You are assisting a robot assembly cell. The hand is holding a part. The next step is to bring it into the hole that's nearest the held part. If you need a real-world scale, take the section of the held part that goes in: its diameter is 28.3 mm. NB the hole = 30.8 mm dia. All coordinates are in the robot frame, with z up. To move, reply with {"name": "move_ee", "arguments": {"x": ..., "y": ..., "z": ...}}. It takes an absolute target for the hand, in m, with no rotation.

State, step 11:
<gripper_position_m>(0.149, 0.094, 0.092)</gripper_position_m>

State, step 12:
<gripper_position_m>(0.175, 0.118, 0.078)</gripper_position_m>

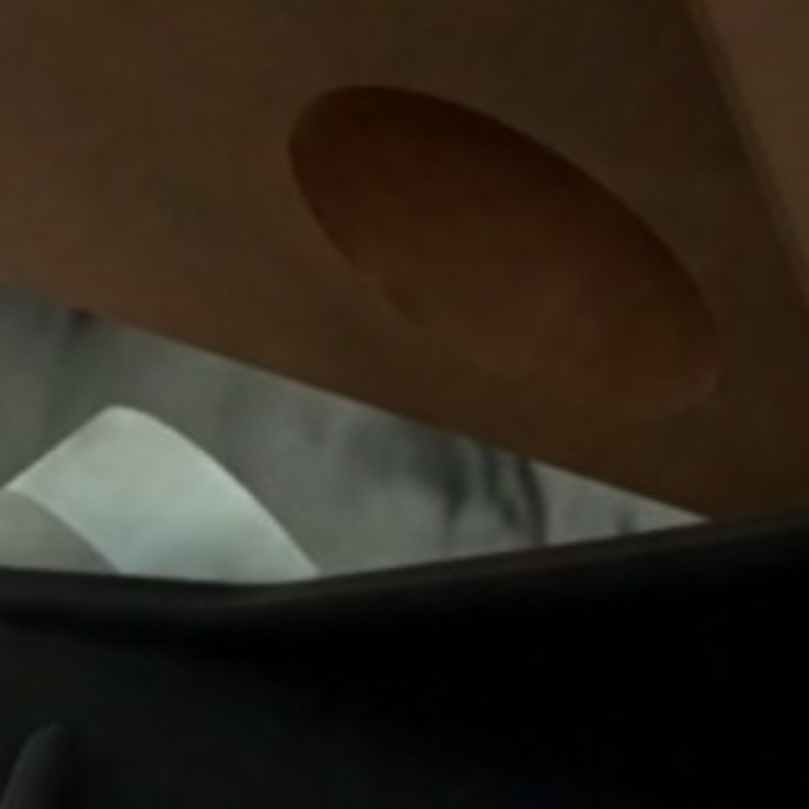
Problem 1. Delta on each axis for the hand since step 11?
(0.026, 0.024, -0.014)
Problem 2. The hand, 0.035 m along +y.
{"name": "move_ee", "arguments": {"x": 0.175, "y": 0.153, "z": 0.078}}
